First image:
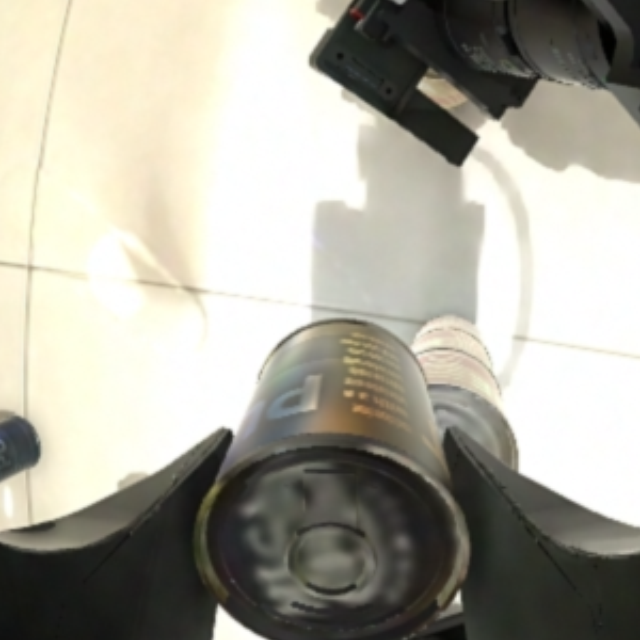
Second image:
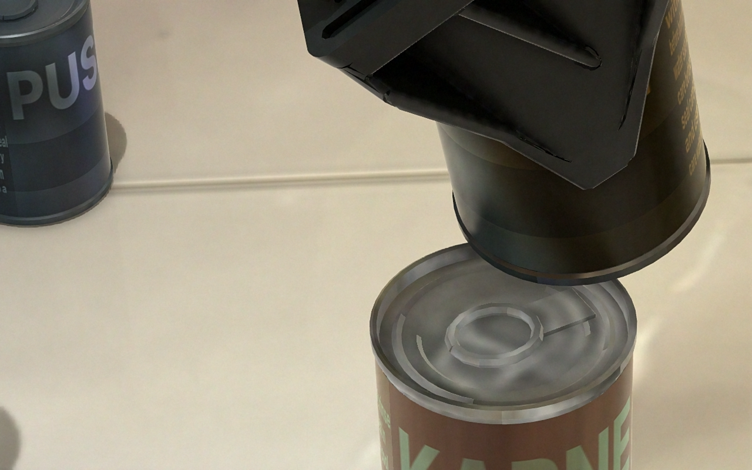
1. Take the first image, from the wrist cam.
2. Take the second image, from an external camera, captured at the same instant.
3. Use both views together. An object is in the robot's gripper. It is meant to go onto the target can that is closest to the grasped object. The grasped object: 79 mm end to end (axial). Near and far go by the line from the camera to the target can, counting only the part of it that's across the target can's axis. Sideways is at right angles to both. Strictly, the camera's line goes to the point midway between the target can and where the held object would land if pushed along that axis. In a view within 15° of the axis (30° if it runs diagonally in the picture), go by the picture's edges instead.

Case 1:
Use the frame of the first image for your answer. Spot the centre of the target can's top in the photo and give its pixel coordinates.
(436, 464)

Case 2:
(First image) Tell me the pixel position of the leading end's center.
(342, 401)

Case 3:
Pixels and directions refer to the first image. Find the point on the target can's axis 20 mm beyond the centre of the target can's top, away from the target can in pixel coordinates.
(434, 486)

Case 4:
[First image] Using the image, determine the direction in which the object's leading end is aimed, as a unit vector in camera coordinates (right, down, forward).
[-0.01, -0.31, 0.95]

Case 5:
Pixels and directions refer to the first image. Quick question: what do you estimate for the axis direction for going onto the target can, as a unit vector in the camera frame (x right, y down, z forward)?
[0.16, -0.13, 0.98]

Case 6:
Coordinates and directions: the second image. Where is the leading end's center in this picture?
(581, 186)

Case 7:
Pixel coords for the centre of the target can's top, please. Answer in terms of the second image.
(503, 320)

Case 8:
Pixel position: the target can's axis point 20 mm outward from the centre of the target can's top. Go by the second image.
(501, 242)

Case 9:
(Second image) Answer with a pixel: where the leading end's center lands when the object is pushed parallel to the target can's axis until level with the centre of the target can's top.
(581, 218)

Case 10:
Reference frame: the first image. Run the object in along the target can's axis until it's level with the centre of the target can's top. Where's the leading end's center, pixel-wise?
(347, 395)

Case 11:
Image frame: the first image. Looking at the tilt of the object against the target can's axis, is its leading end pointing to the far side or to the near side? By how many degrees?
6° to the near side

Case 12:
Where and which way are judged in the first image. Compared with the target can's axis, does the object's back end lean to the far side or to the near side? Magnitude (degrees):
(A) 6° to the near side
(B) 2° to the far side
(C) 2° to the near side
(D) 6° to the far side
D

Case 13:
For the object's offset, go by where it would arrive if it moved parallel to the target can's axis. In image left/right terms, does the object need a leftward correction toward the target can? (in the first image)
No

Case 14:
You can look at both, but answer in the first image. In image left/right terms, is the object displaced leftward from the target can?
Yes

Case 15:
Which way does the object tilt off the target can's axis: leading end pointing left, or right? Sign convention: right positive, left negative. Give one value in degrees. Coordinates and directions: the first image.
-12

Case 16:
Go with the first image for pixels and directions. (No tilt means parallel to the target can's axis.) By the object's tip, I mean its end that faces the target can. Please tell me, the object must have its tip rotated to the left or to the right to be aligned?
To the right.

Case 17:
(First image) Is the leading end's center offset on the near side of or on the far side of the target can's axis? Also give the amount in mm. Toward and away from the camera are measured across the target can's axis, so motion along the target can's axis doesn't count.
10.5 mm to the near side

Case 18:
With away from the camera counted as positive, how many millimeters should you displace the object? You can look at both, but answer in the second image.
-33.0 mm

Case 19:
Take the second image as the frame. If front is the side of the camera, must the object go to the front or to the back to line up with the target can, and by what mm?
To the front, 33.0 mm.
